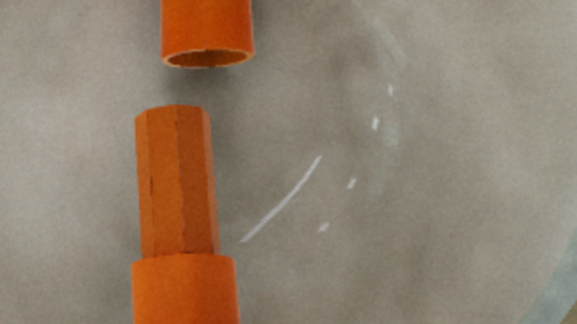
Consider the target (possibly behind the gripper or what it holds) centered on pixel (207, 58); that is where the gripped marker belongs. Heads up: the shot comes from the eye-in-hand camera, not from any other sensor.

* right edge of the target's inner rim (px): [247, 56]
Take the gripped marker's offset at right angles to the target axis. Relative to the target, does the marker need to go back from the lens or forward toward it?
Back from the lens, 10.3 mm.
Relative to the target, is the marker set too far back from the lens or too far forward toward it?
Too far forward toward the lens, 10.3 mm.
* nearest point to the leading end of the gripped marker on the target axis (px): [209, 123]
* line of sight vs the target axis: 77.9 degrees
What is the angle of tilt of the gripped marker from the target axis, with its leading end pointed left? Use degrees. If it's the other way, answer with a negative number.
2.3
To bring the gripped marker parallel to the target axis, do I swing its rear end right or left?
left
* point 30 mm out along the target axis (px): [212, 214]
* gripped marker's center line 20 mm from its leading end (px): [179, 224]
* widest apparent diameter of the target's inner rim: 80 px
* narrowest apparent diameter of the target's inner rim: 16 px
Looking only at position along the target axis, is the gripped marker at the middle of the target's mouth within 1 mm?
no
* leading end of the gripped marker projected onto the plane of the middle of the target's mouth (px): [169, 48]
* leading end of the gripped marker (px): [171, 116]
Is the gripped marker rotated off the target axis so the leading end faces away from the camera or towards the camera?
away
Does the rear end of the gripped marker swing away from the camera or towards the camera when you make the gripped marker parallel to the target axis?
away
